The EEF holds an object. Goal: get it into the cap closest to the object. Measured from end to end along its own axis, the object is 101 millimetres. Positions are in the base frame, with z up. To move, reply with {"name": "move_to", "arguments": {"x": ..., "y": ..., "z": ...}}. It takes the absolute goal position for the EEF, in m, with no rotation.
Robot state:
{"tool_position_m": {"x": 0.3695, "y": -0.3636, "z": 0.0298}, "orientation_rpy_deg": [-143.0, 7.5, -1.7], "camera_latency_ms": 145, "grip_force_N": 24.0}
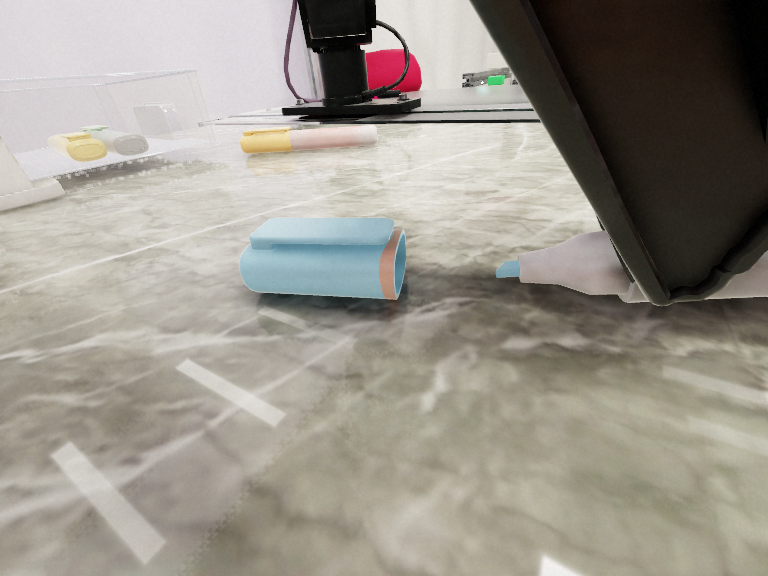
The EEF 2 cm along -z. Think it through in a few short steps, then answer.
Now at {"x": 0.3695, "y": -0.3636, "z": 0.0298}
Move by {"x": 0.0000, "y": 0.0000, "z": -0.0200}
x: 0.3695 + 0.0000 = 0.3695
y: -0.3636 + 0.0000 = -0.3636
z: 0.0298 - 0.0200 = 0.0098
Answer: {"name": "move_to", "arguments": {"x": 0.3695, "y": -0.3636, "z": 0.0098}}
